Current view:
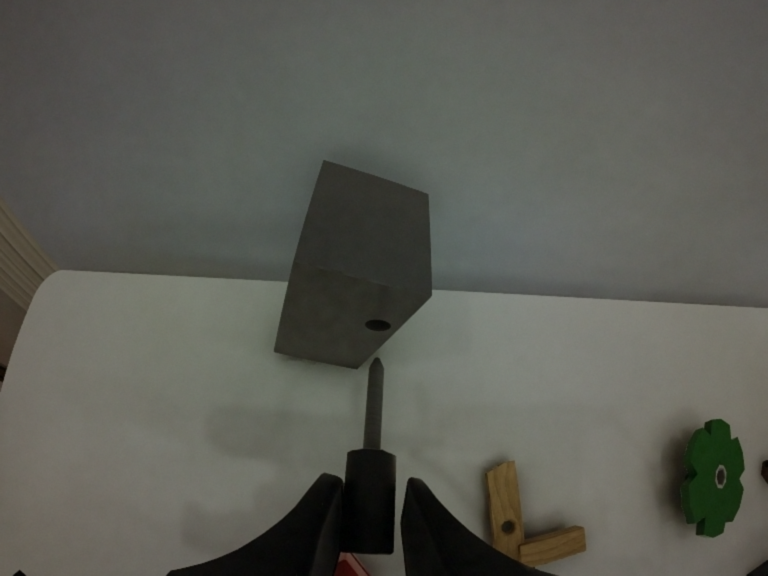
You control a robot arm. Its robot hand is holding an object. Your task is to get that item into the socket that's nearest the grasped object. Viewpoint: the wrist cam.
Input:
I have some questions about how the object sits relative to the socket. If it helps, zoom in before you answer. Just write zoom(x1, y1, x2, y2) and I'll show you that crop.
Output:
zoom(290, 300, 430, 440)
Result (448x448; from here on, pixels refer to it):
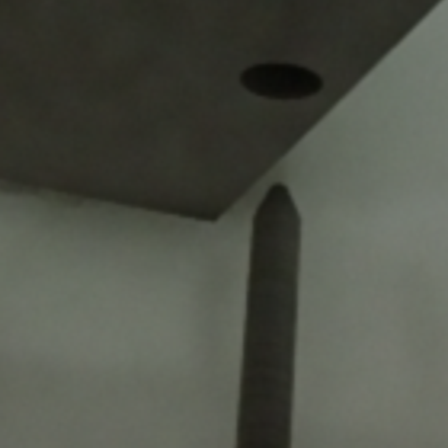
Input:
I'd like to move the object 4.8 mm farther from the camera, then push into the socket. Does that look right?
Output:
No. That move goes the wrong way. Tilt the object's rear end 14° farther from the camera, pivoting on its leading end. Shift the object 4.8 mm closer to the camera. Then push it straight in.
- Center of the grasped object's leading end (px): [279, 186]
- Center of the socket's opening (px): [281, 81]
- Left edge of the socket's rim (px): [239, 78]
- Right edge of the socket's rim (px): [322, 84]
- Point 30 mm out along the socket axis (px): [263, 315]
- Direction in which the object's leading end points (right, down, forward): [0.04, -0.69, 0.72]
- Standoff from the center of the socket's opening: 12.2 mm
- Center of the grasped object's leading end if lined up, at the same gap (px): [274, 172]
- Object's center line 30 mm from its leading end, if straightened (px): [262, 426]
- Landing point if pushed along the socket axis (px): [285, 98]
